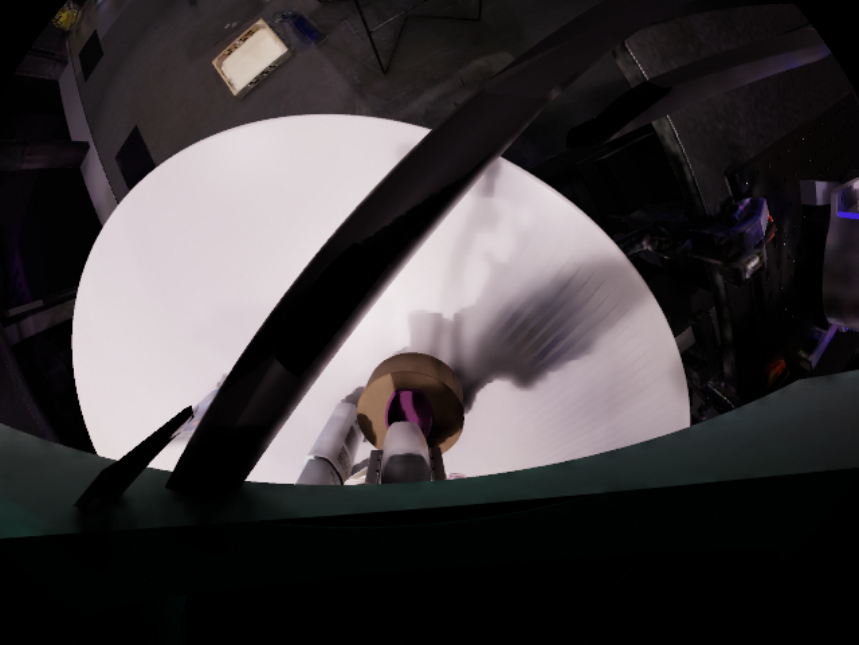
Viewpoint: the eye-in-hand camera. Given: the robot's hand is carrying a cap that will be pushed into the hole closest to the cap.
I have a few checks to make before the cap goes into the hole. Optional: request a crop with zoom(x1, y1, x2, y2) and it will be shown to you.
zoom(290, 370, 450, 530)
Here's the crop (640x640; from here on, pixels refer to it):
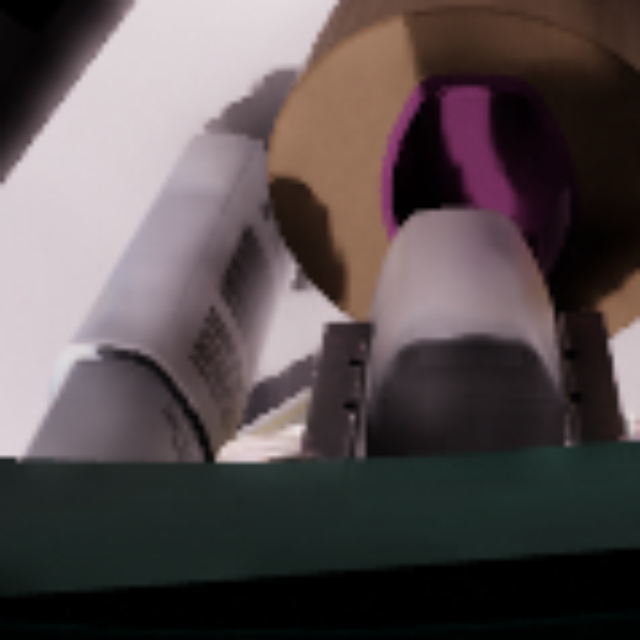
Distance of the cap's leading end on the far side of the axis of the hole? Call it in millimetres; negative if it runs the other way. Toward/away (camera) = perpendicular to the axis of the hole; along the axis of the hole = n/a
9.7
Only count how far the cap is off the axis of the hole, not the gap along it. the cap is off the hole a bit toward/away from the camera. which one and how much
away, 9.7 mm
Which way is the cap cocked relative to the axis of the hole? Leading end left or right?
left
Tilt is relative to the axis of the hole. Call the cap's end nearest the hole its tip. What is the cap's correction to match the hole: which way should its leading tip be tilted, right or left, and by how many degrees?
Right, 6 degrees
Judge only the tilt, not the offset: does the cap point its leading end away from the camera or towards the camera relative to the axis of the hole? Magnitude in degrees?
away, 15°
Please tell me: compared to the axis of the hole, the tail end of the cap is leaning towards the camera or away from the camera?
towards
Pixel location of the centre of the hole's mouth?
(479, 203)
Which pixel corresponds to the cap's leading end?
(460, 337)
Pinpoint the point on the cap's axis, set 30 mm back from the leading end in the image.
(466, 426)
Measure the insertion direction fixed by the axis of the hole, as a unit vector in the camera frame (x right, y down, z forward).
[0.05, -0.29, 0.96]
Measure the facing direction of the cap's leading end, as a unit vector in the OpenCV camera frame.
[-0.10, -0.06, 0.99]
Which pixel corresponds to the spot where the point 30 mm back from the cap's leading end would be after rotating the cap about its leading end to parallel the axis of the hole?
(437, 462)
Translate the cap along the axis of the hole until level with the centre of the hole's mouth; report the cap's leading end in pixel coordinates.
(477, 247)
